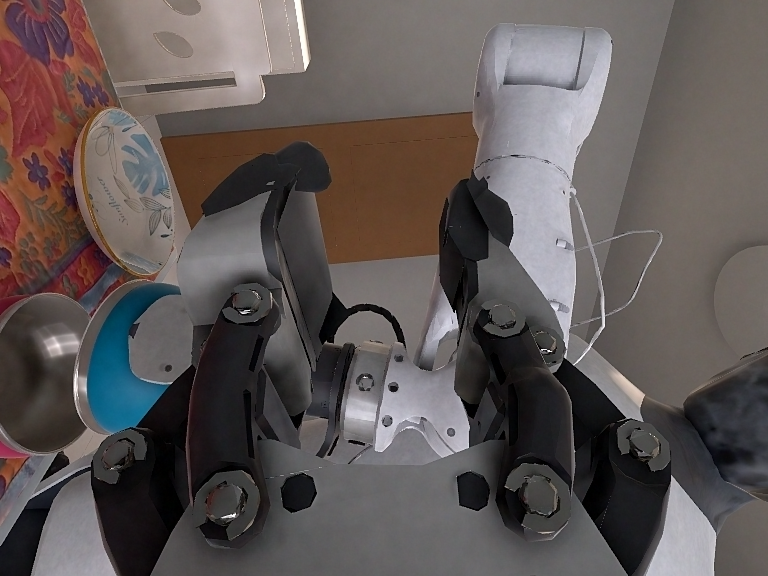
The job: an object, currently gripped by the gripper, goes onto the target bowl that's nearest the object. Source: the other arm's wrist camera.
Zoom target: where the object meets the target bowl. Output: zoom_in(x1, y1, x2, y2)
zoom_in(0, 230, 310, 540)
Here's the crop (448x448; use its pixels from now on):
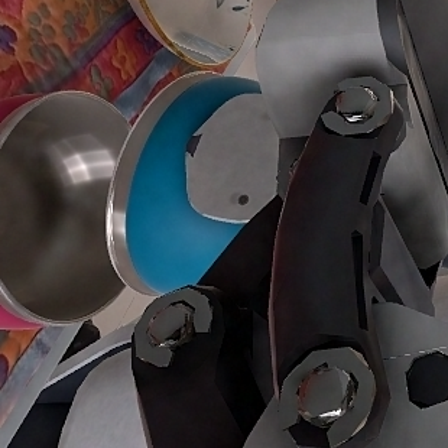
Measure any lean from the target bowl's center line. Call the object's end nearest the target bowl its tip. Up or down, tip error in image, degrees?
Up 13.6°
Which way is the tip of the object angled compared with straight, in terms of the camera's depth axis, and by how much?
Away from the camera, 2.8°
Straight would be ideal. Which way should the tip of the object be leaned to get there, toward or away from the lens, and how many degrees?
Toward the lens, 2.8°
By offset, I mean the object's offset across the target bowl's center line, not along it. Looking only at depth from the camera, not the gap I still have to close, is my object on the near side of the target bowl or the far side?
It's on the far side.
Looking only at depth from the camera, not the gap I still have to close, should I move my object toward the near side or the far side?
Toward the near side.
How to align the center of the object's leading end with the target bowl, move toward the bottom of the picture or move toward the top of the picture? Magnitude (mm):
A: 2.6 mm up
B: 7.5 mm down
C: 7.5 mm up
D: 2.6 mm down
B
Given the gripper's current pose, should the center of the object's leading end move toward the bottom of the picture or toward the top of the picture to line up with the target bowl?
down
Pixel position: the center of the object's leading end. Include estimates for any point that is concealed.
[189, 180]
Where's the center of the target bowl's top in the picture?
[82, 204]
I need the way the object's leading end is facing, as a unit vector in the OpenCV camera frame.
[-0.99, -0.14, 0.05]
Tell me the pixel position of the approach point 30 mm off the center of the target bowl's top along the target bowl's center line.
[139, 198]
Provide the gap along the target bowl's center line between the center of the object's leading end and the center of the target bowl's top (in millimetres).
50.4
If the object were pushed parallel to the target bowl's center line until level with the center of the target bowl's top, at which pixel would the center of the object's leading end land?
[96, 188]
